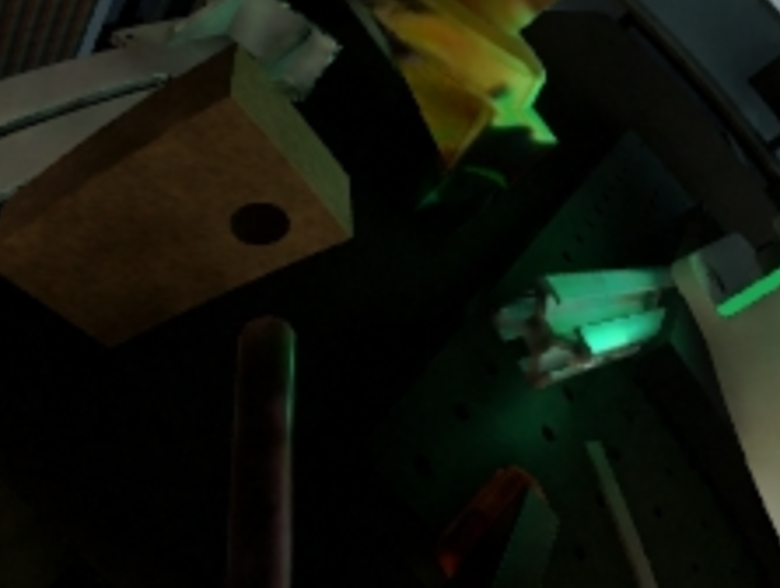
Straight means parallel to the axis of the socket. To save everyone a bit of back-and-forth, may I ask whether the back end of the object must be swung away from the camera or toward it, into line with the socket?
Toward
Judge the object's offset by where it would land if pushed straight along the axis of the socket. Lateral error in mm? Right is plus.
2.3 mm
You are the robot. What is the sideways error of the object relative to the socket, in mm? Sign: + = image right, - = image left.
+2.3 mm
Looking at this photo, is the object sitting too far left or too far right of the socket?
It's sitting too far right.
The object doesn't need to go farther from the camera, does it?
No, it doesn't.
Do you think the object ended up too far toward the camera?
No
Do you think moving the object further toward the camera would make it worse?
No
